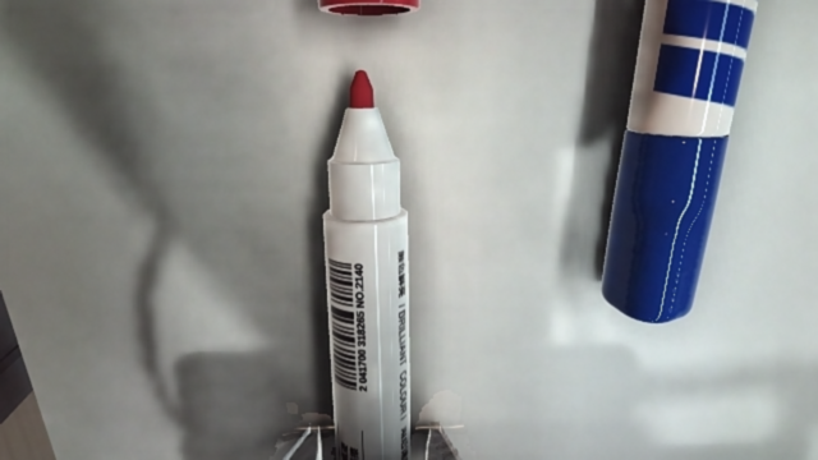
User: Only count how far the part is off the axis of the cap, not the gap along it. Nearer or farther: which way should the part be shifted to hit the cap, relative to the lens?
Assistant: Nearer
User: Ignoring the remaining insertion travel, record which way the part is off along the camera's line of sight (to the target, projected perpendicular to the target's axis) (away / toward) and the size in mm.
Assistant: Away, 3.4 mm
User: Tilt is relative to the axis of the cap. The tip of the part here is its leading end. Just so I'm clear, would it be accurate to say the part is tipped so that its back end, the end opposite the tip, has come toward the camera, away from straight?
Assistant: Yes
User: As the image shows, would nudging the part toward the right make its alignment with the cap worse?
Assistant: No
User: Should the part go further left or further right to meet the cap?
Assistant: right
